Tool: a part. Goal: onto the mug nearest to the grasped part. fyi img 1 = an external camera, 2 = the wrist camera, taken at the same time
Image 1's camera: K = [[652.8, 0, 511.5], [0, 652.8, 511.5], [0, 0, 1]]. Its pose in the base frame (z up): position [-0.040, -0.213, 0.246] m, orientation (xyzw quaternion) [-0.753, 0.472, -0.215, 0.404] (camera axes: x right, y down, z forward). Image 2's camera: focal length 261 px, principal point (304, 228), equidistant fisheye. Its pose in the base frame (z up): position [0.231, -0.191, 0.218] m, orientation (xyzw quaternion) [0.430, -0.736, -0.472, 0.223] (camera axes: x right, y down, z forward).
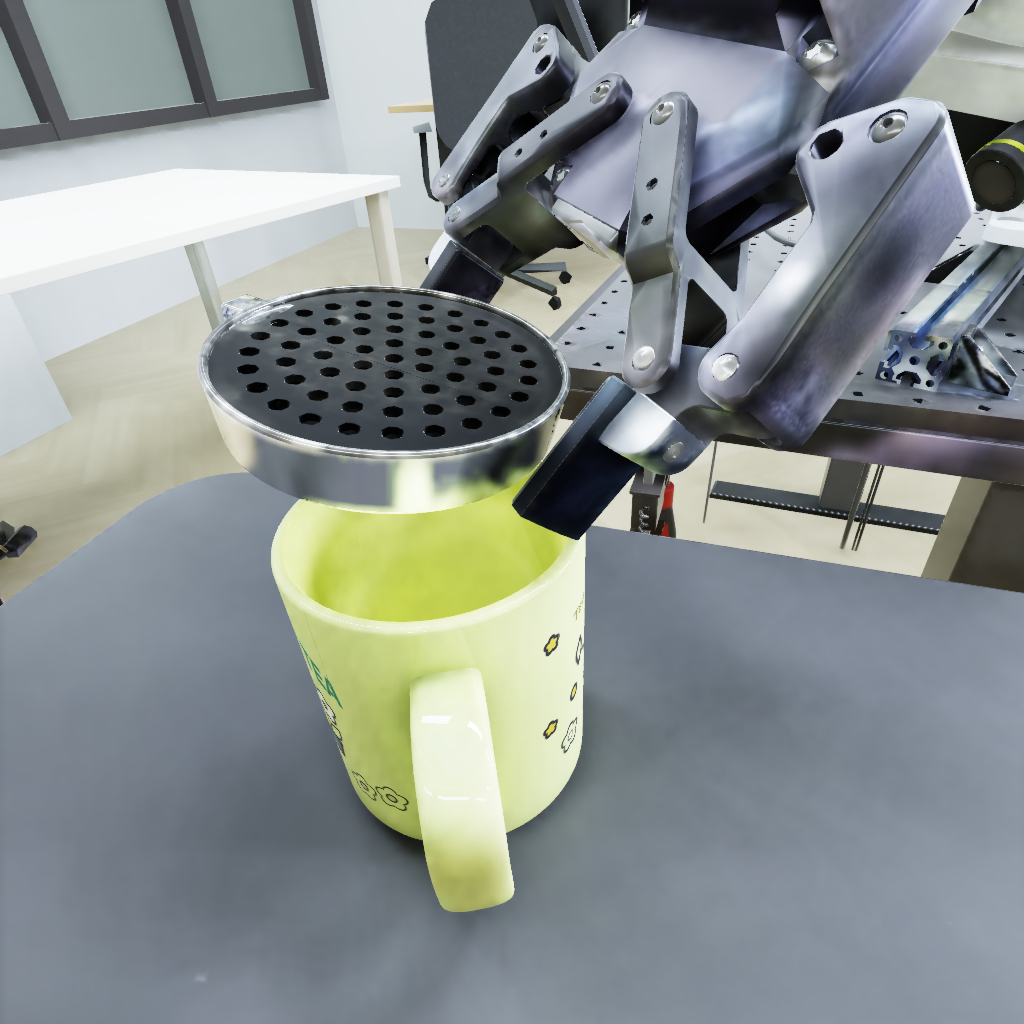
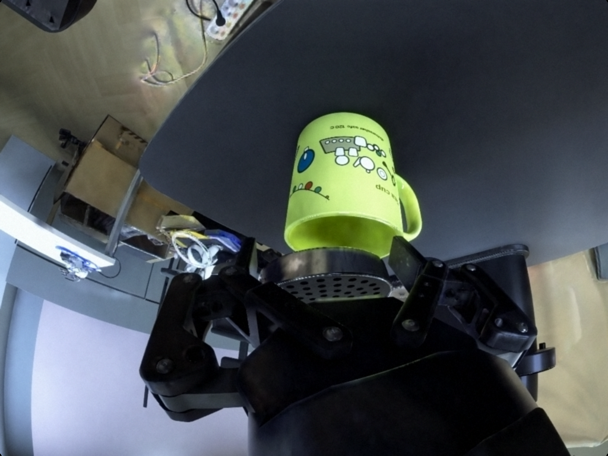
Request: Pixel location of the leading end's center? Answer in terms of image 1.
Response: (394, 414)
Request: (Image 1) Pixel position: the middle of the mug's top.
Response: (430, 517)
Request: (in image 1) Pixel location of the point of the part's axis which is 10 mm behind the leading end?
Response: (394, 381)
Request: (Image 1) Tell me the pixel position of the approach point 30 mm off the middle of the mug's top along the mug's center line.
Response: (414, 419)
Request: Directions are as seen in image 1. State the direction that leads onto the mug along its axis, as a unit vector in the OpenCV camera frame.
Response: [0.06, 0.81, 0.58]
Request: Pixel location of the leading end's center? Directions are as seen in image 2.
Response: (322, 277)
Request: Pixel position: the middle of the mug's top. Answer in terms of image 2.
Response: (344, 243)
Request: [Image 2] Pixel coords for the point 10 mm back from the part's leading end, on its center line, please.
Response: (323, 290)
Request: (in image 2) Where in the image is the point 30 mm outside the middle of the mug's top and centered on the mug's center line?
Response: (343, 284)
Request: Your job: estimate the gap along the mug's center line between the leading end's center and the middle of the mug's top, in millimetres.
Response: 25.7
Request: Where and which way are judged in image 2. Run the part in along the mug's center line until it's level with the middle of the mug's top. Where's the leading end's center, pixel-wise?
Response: (324, 242)
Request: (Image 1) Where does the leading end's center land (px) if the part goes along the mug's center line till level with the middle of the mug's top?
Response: (408, 493)
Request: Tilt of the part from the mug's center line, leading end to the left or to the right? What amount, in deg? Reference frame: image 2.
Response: 9° left
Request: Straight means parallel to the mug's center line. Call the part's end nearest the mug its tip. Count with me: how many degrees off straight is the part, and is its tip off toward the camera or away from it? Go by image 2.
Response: 6 degrees, away from the camera.
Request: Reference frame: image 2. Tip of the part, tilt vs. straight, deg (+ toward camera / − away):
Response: -6°
